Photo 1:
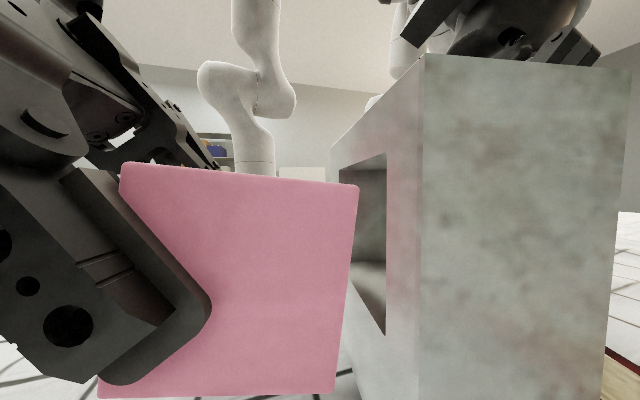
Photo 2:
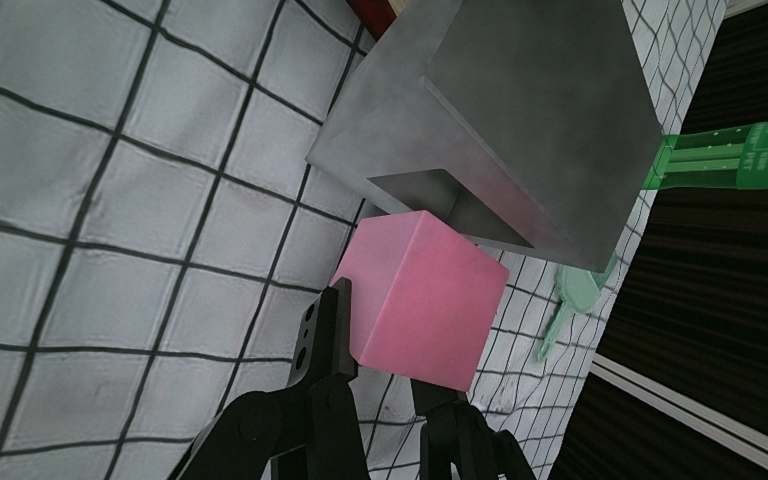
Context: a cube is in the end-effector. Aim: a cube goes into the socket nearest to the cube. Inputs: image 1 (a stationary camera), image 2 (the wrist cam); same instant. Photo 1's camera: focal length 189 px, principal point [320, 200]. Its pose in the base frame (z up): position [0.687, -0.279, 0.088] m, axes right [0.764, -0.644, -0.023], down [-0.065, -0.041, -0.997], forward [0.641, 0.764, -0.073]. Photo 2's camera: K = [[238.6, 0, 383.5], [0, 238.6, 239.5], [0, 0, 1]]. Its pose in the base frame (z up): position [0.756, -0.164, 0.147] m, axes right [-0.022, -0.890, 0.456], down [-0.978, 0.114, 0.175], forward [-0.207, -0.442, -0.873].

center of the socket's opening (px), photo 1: [355, 227]
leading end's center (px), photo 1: [330, 257]
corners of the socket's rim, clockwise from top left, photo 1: [338, 169], [386, 151], [386, 338], [340, 263]
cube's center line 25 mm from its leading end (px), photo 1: [259, 251]
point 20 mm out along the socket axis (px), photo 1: [306, 230]
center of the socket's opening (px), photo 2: [442, 209]
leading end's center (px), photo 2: [429, 241]
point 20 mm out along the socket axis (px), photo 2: [420, 253]
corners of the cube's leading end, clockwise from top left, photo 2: [361, 217], [426, 207], [512, 270], [430, 259]
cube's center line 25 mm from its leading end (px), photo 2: [408, 293]
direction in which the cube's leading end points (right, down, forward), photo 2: [0.40, -0.89, 0.20]
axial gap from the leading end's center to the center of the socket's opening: 12 mm
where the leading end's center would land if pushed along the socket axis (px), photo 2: [441, 217]
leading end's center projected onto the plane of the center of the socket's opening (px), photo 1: [362, 254]

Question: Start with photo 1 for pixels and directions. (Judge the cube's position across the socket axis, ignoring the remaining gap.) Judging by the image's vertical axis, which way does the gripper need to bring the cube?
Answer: Up

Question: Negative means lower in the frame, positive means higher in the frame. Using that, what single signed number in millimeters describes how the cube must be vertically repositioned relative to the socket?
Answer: +10 mm

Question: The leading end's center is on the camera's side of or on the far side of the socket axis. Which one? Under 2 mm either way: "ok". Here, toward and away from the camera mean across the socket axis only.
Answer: camera's side

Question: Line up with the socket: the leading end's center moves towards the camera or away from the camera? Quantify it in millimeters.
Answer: 5 mm away

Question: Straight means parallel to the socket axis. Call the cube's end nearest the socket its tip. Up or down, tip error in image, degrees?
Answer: Down 9°

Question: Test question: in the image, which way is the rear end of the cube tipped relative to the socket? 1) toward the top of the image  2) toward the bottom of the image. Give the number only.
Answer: 1

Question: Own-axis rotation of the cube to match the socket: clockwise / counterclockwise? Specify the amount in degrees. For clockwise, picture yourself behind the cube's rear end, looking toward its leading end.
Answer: 2 degrees clockwise

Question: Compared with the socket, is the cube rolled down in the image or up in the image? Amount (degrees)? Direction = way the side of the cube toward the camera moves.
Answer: 2 degrees up
